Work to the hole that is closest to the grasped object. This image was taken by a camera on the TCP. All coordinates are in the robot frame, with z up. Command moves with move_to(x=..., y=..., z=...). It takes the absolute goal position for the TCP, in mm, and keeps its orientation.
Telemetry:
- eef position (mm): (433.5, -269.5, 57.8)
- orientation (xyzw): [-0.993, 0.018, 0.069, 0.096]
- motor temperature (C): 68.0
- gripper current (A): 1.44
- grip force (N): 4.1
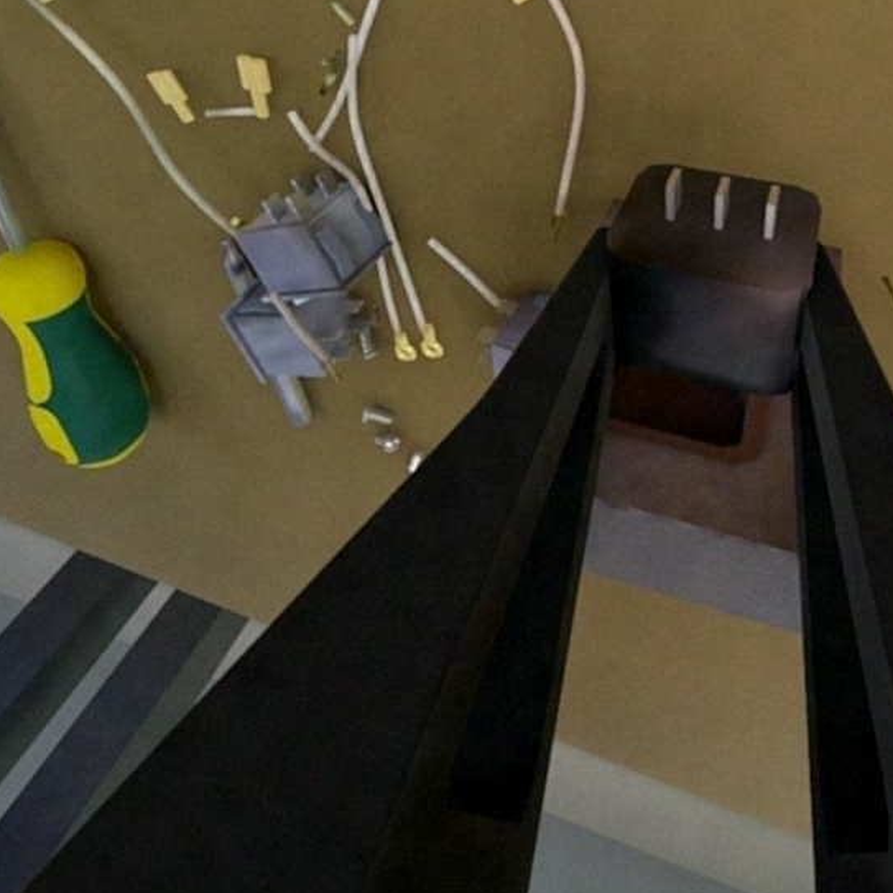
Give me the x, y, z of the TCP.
(433.5, -269.5, 57.8)
